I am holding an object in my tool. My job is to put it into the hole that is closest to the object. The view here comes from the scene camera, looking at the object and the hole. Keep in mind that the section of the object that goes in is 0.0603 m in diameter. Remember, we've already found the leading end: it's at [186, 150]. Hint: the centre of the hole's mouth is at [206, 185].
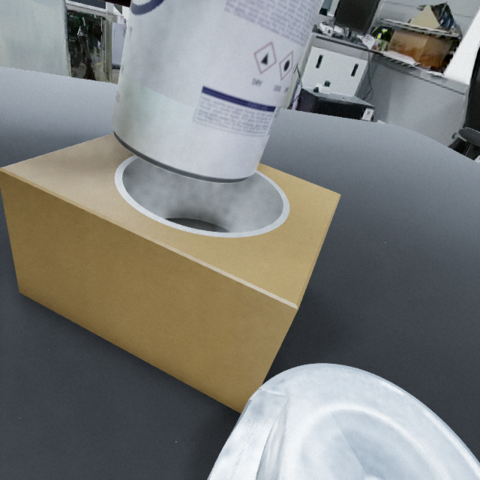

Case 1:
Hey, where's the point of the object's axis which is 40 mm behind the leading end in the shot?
[215, 46]
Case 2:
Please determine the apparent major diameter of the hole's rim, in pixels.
164 px
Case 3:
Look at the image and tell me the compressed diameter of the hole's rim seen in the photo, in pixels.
75 px
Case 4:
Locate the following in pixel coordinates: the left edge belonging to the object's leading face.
[115, 126]
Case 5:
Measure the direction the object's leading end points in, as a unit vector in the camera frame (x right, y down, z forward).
[-0.34, 0.80, 0.49]
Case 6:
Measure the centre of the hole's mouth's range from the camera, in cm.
13.6 cm
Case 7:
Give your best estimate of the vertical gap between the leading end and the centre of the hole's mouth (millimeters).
5.9 mm
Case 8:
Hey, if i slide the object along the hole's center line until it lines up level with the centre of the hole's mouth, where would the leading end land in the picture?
[184, 162]
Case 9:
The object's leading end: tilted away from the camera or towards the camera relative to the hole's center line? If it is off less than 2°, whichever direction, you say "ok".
towards
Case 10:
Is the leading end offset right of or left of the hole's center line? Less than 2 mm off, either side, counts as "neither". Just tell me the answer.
left
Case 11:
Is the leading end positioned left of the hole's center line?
yes
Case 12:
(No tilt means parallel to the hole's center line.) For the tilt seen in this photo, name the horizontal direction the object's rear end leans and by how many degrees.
Right, 6°
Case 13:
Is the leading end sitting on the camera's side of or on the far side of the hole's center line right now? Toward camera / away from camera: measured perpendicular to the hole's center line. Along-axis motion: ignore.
far side
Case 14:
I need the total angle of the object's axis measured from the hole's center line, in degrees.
7°
